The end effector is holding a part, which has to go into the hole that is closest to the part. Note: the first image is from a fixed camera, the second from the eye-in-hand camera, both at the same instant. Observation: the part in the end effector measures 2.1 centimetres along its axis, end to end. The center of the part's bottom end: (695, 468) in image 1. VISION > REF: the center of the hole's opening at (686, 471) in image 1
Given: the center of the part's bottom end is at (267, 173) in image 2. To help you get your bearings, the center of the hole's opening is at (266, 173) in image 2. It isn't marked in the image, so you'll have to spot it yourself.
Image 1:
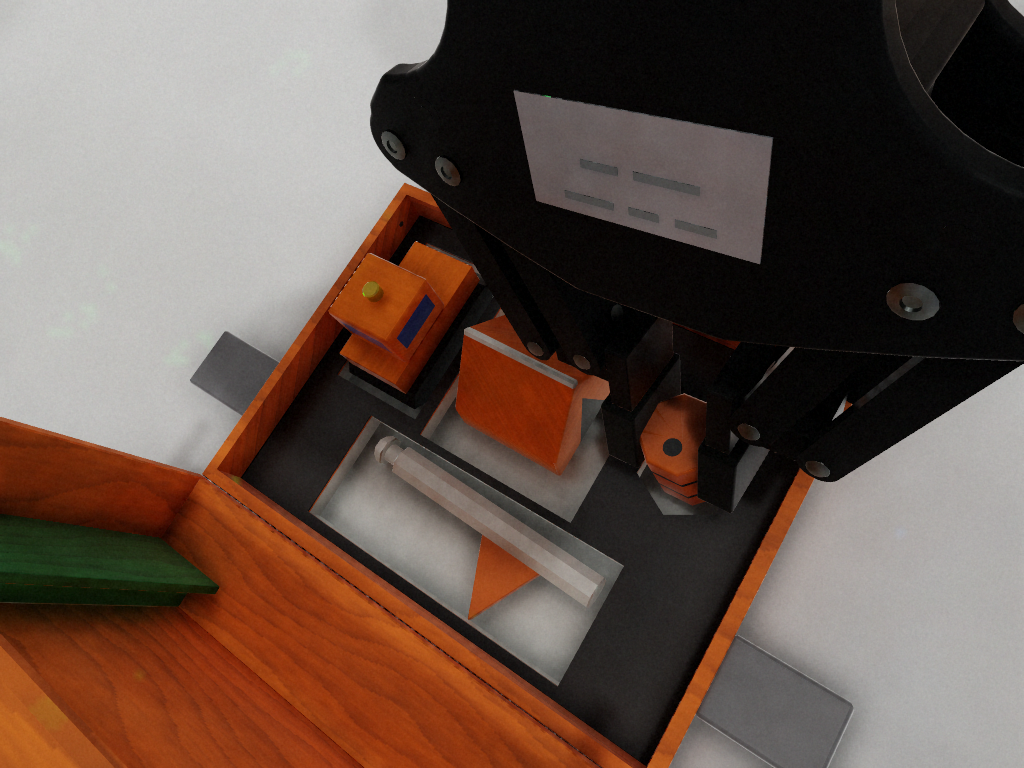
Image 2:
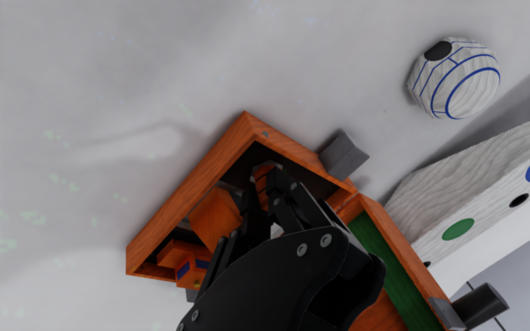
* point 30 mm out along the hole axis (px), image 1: (684, 431)
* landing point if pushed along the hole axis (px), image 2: (266, 171)
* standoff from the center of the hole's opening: 1.6 mm
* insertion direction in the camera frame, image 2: [-0.28, -0.66, 0.70]

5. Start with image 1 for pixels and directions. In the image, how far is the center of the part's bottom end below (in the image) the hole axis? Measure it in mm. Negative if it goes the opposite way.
-0.2
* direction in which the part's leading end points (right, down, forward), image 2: [-0.18, -0.75, 0.64]
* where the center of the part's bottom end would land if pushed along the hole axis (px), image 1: (695, 469)

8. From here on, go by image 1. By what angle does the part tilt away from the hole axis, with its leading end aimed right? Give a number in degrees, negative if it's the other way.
+7
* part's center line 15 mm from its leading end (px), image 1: (684, 444)

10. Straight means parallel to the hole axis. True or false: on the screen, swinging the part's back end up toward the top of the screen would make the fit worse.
True

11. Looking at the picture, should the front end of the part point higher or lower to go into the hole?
higher
